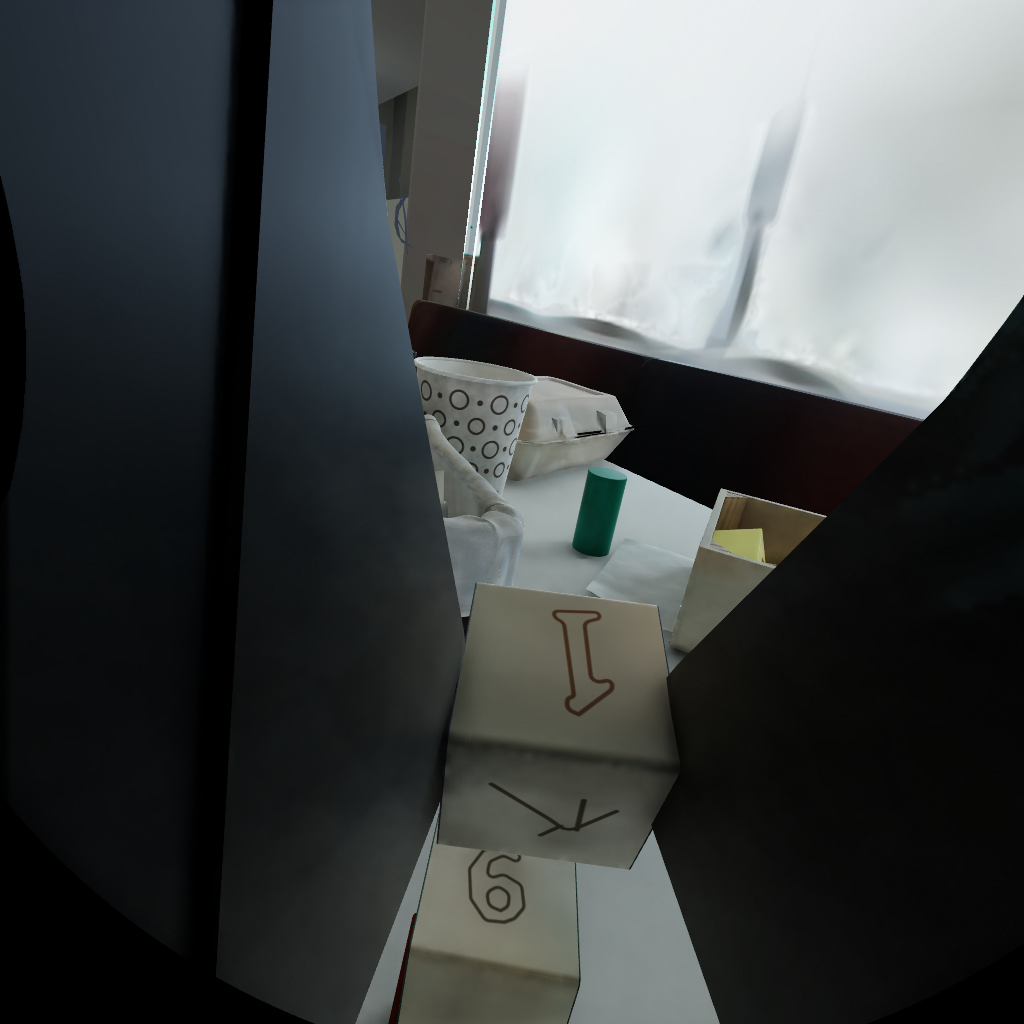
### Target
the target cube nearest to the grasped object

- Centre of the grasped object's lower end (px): (536, 770)
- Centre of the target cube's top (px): (501, 886)
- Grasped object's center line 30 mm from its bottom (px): (560, 661)
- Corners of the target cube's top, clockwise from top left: (438, 809), (576, 834), (582, 984), (406, 951)
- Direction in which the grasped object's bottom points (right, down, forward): [-0.09, 0.80, 0.60]
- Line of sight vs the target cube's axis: 38°
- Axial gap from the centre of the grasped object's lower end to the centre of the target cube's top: 30 mm
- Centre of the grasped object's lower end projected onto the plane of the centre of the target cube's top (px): (509, 888)
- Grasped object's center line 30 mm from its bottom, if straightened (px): (570, 625)
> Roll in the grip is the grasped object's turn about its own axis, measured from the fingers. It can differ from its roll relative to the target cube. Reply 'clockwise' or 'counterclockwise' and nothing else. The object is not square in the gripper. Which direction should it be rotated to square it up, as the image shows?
clockwise
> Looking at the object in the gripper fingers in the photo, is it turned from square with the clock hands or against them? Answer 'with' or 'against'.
against
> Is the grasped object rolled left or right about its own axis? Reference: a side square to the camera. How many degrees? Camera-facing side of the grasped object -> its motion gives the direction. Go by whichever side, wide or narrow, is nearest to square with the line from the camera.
Right, 9°
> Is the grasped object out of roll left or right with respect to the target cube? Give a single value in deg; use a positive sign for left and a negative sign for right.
-1
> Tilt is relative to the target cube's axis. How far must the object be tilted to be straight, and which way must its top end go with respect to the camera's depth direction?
17 degrees, top end away from the camera
